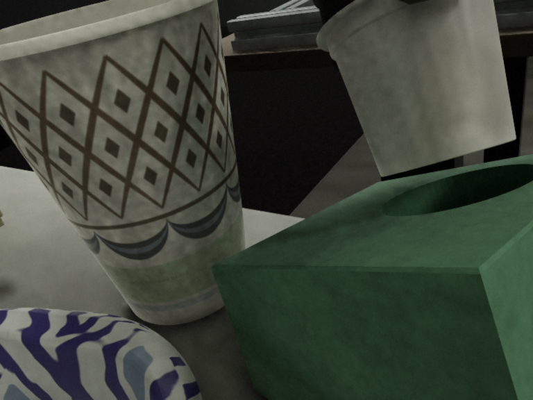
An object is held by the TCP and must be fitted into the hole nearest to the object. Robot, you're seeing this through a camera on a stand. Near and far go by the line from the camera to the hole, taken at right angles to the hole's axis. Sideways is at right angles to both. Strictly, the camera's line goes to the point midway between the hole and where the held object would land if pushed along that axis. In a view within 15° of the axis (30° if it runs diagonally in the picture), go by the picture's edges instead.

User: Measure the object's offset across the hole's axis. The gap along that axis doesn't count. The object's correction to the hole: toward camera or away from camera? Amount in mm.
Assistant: Toward camera, 4 mm.

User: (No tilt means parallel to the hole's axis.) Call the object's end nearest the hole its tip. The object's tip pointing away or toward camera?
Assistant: toward

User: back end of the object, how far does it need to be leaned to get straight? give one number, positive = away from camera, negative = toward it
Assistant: -7°
